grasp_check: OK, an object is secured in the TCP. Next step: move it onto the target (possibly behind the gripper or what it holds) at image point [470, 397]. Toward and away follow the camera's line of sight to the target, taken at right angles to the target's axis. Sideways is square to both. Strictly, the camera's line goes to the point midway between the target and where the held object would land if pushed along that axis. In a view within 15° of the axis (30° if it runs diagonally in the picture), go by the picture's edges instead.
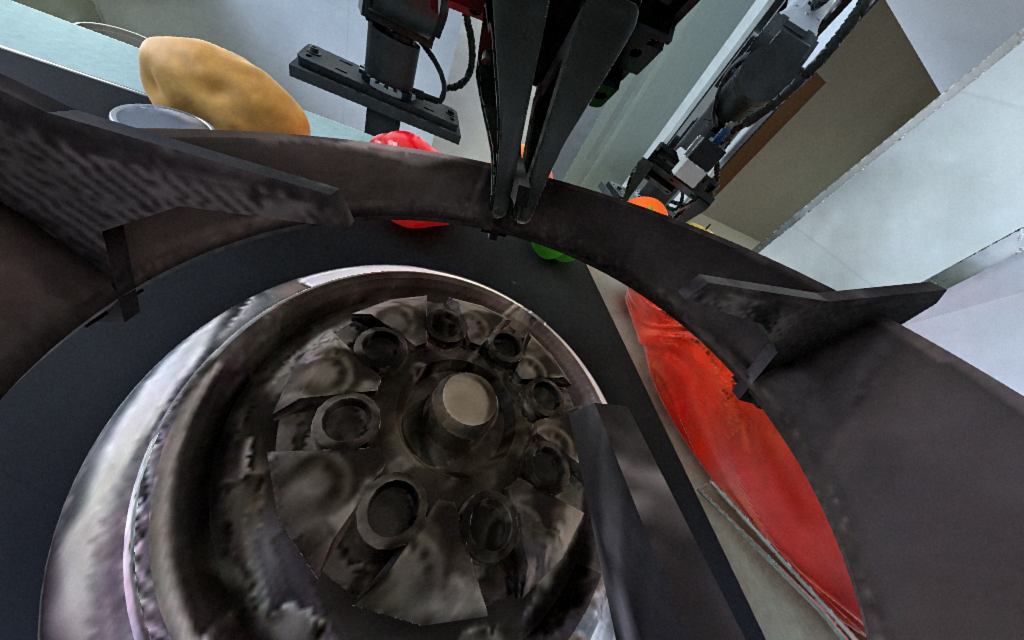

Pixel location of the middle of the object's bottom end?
[499, 368]
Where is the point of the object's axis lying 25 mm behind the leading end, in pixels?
[520, 313]
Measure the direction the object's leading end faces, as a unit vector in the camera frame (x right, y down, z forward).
[-0.27, 0.76, 0.59]
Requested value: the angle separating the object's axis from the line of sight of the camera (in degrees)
44
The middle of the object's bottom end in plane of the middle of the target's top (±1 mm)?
No
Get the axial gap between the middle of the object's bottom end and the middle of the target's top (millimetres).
39.4
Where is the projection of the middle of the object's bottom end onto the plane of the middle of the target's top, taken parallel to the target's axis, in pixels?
[464, 415]
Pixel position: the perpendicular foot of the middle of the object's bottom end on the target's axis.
[506, 349]
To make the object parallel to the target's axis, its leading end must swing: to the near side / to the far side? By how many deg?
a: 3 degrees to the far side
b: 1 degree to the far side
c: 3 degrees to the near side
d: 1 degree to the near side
a
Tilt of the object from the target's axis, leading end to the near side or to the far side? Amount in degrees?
3 degrees to the near side
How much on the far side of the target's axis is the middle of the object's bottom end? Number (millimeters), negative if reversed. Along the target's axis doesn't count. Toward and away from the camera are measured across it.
-9.2
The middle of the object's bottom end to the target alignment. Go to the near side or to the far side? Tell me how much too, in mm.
9.2 mm to the far side
